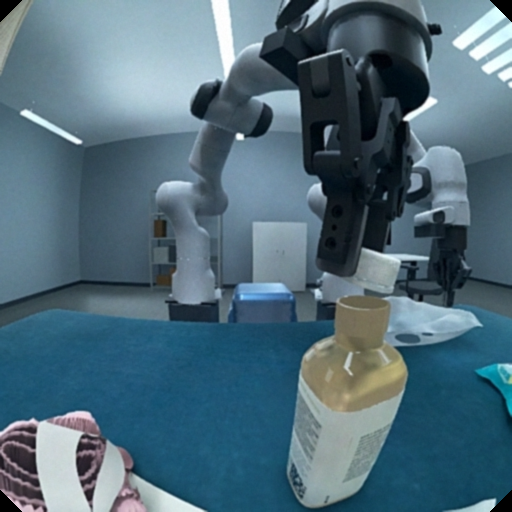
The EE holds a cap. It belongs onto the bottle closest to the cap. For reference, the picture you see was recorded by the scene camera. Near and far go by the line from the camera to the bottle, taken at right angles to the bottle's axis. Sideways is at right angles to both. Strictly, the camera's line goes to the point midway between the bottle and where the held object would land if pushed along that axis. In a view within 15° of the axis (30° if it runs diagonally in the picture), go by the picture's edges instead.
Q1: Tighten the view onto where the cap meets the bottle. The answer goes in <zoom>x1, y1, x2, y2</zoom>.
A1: <zoom>310, 220, 430, 340</zoom>
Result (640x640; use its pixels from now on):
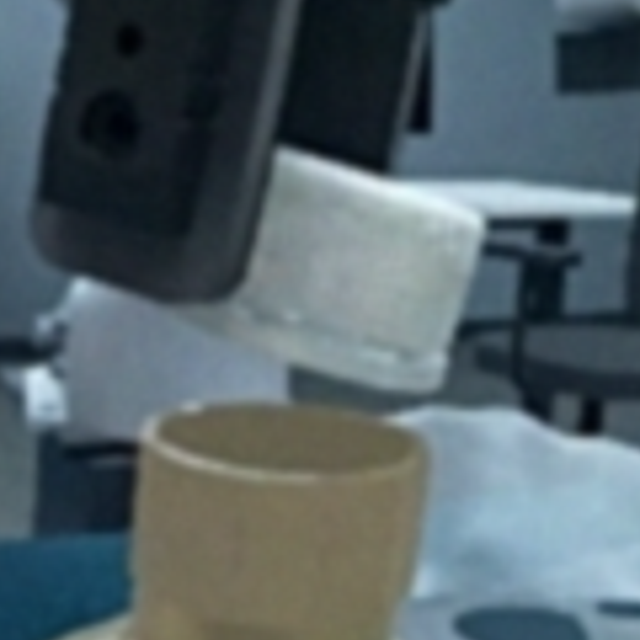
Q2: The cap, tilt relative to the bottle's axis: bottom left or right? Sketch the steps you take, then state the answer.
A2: Bottom at (280, 329)
10 mm back along its center line: (308, 242)
If it were straight, that would be at (285, 238)
The difference has a component of 23.5 px right
At about 8.94 px/mm, that's 23.5 / 8.94 = 2.6 mm
Its top leans asin(2.6 / 10) = 15° that way, so its bottom points left
Final answer: left
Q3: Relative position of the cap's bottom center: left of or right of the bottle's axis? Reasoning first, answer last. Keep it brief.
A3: Bottom at (280, 329), bottle at (285, 436)
Gap along the axis ≈ 10.7 mm
Pushed straight on, it lands at (272, 423)
Its miss has a component of 14.0 px left
Scale that way ≈ 8.91 px/mm
Offset = 14.0 / 8.91 = 1.6 mm
Final answer: left
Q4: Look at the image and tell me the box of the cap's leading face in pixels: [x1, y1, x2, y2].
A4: [119, 272, 438, 393]
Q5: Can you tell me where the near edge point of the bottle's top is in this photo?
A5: (282, 479)
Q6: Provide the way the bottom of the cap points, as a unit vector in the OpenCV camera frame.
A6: [-0.25, 0.95, 0.18]
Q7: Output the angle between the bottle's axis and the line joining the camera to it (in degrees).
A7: 75
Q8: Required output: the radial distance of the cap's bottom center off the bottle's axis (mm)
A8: 5.5
